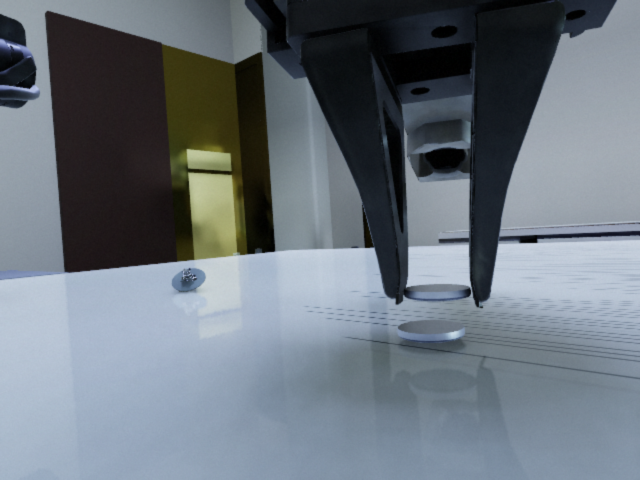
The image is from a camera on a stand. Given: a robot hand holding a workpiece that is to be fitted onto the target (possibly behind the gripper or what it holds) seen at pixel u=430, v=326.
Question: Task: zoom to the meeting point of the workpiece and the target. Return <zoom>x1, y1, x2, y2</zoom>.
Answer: <zoom>350, 210, 510, 370</zoom>
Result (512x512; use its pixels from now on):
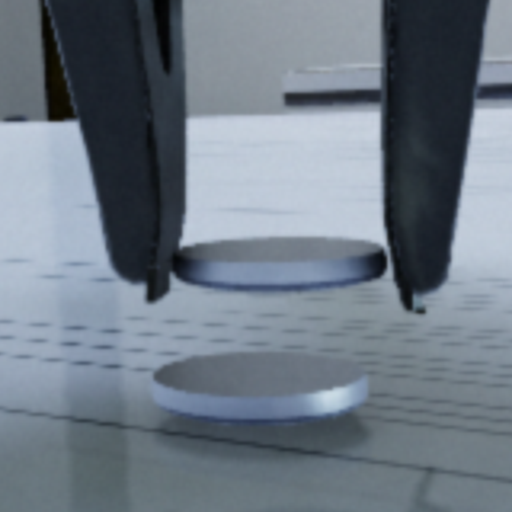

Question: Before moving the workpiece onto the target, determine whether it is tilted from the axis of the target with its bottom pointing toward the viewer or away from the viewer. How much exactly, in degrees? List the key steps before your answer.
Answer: If it were straight, the workpiece would be seen about 81° from end-on
It's seen about 82° from end-on
Its rear end leans 82 - 81 = 1° away from the viewer, so its bottom points toward the viewer
Answer: Toward, 1°

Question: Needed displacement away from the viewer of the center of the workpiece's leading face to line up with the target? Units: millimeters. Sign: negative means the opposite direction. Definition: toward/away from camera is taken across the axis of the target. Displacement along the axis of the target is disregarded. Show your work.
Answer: Bottom at (278, 281), target at (257, 371)
Gap along the axis ≈ 8.3 mm
Pushed straight on, it lands at (284, 367)
Its miss has a component of 4.3 px away from the viewer
Scale that way ≈ 2.26 px/mm
Offset = 4.3 / 2.26 = 1.9 mm
Answer: -1.9
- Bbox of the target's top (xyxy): [152, 350, 366, 396]
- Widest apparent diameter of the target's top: 214 px
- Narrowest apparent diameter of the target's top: 45 px
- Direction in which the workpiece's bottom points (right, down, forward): [0.05, 1.00, 0.01]
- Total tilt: 1°
